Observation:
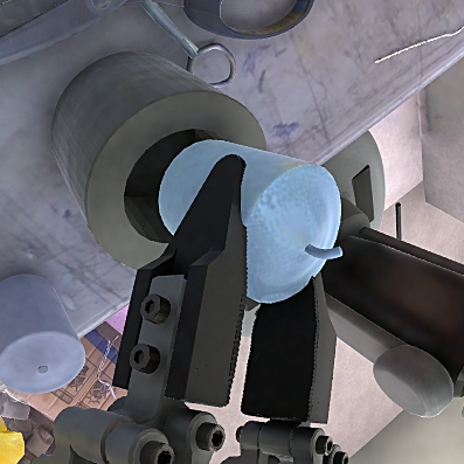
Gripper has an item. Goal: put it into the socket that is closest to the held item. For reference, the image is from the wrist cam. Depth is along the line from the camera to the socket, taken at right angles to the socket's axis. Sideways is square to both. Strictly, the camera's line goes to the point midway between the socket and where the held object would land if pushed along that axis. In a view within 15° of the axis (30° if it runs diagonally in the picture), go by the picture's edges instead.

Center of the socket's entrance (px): (184, 189)
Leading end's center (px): (202, 190)
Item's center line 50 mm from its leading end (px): (322, 250)
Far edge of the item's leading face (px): (229, 218)
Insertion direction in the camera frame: [-0.53, -0.43, 0.73]
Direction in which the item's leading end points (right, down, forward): [-0.64, -0.26, 0.72]
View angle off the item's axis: 39.6 degrees
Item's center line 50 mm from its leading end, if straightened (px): (299, 285)
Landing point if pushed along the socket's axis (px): (195, 183)

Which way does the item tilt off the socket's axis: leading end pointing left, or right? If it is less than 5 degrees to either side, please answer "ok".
Left

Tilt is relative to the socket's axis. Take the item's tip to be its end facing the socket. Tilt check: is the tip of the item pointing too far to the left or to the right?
left

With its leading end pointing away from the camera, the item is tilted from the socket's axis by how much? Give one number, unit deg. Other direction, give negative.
2.4

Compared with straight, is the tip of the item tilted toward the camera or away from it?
The tip is tilted 2.4° away from the camera.

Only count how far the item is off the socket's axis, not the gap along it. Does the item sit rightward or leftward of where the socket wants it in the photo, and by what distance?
Rightward, 4 mm

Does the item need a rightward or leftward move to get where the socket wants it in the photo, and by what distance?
Leftward, 4 mm
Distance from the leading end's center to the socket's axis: 4 mm
